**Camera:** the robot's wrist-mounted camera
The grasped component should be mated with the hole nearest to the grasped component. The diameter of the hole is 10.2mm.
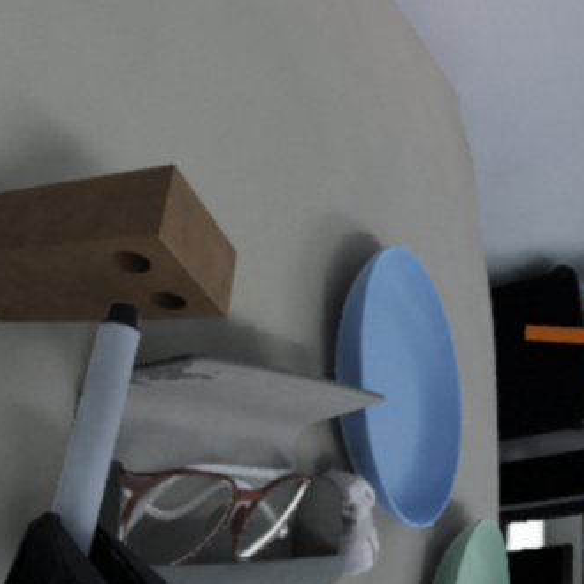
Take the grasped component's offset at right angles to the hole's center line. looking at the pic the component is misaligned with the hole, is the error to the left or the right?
to the right

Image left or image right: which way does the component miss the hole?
Image right

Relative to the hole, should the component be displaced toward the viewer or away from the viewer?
Away from the viewer
